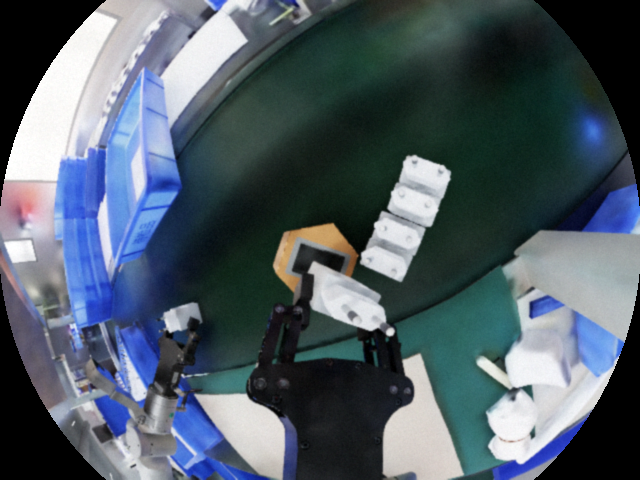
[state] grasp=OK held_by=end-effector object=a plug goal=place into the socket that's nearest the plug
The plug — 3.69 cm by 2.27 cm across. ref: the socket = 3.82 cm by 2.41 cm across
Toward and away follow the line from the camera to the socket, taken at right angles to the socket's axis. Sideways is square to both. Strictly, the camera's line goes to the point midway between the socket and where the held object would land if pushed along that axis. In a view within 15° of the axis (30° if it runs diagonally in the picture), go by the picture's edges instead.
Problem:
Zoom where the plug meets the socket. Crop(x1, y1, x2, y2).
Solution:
crop(280, 210, 430, 360)
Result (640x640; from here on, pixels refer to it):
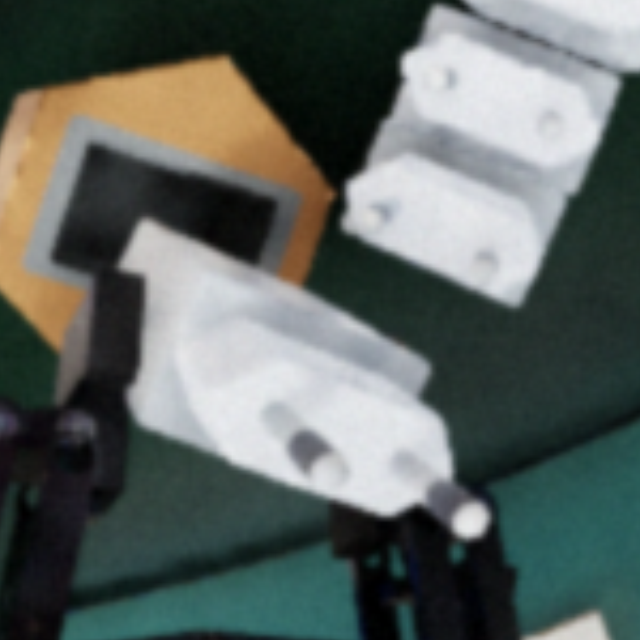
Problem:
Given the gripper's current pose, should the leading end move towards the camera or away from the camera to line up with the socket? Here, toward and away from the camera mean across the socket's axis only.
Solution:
towards
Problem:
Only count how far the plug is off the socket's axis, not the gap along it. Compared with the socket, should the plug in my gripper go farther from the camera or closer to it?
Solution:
It should go closer to the camera.
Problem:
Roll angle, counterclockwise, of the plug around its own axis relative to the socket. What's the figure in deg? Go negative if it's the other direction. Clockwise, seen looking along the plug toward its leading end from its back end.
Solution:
-6.5
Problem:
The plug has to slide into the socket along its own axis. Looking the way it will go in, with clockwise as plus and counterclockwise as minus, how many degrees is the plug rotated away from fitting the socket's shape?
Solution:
+6.5°
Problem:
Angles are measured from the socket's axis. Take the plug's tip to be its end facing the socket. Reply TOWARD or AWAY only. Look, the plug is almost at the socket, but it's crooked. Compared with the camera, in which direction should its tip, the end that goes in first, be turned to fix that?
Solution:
TOWARD
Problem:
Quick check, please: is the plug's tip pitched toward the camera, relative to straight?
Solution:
No
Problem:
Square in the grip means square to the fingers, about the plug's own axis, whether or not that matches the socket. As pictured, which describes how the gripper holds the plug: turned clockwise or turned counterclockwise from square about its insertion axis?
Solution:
It's held turned clockwise from square.
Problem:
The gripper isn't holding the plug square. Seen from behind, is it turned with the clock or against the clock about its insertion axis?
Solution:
It's turned with the clock.
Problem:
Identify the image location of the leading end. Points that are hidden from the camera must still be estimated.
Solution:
(204, 313)
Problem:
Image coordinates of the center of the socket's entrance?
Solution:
(167, 230)
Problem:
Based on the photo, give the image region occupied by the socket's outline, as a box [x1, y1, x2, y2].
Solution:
[48, 134, 279, 320]
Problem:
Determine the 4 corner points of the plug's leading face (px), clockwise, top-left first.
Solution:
(141, 215), (315, 295), (263, 403), (86, 330)
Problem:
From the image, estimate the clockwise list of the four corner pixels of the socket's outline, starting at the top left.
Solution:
(90, 134), (279, 199), (239, 320), (48, 262)
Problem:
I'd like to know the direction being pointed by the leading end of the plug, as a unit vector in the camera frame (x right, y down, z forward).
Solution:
[-0.21, -0.04, 0.98]
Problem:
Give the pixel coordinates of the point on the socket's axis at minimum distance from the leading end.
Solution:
(173, 233)
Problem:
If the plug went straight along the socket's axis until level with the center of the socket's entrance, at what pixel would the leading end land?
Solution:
(197, 308)
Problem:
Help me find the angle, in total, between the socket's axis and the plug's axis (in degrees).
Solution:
3.5 degrees
